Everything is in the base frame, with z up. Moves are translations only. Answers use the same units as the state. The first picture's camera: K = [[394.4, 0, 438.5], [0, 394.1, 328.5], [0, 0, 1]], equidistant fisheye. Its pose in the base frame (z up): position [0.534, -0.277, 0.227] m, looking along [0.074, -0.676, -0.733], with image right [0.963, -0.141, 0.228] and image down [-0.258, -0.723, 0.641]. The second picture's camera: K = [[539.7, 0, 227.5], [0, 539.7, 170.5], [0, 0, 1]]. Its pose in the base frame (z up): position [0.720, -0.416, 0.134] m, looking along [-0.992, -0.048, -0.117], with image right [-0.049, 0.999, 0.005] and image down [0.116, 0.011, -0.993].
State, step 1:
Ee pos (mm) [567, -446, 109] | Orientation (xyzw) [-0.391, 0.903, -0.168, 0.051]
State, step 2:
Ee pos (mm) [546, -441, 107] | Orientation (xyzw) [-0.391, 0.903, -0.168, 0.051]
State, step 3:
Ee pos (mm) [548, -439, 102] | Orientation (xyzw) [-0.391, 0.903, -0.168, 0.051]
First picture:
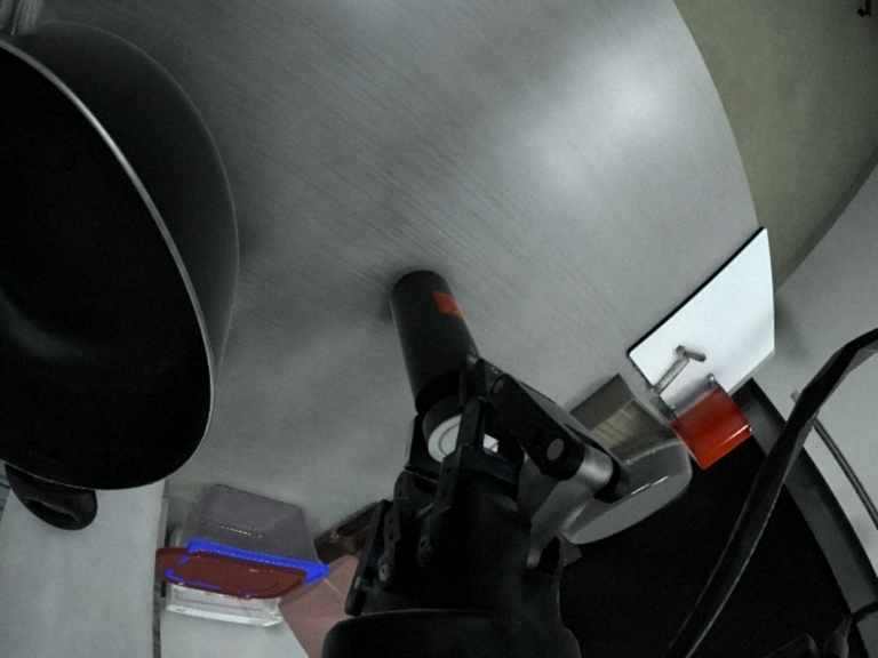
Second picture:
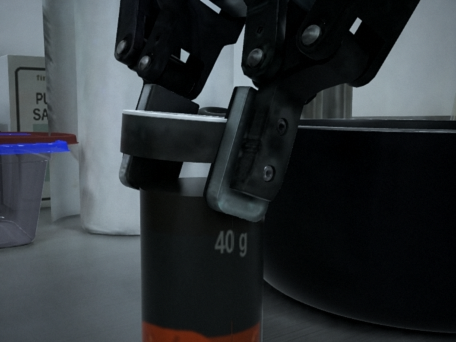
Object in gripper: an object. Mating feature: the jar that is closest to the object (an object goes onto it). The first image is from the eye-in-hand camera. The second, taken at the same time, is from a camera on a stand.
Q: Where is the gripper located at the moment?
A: [548, -439, 102]
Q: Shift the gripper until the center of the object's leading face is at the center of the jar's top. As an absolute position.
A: [547, -433, 92]
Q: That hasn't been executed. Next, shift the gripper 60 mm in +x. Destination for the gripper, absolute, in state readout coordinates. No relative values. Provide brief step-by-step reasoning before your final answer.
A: Now at [548, -439, 102]
Move by [60, 0, 0]
x: 548 + 60 = 608
y: -439 + 0 = -439
z: 102 + 0 = 102
Final answer: [608, -439, 102]
